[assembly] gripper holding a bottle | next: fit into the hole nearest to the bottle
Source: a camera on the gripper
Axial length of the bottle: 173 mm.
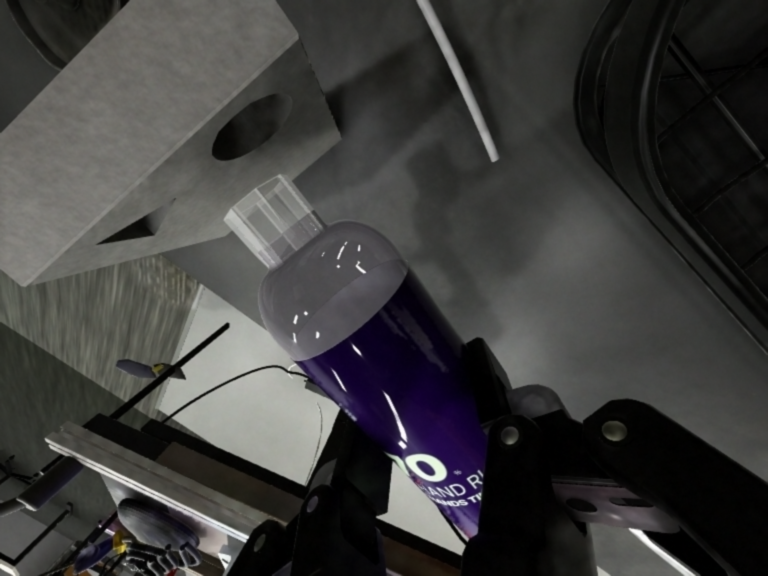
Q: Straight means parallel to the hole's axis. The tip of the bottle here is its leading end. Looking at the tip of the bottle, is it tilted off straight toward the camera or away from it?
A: Toward
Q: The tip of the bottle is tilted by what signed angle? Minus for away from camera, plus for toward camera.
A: +3°
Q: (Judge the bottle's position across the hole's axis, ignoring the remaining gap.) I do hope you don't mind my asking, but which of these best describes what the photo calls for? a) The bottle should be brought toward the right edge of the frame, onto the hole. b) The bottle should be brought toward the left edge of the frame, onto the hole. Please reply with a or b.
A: a
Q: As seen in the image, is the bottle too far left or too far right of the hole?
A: Too far left
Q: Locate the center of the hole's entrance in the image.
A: (253, 129)
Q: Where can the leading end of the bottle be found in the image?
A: (256, 196)
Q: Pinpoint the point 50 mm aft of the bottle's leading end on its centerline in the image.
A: (363, 324)
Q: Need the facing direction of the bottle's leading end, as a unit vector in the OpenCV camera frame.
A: [-0.58, -0.75, -0.30]
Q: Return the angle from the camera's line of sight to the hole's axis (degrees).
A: 71°
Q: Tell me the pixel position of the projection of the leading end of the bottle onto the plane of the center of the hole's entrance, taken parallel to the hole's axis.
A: (221, 155)
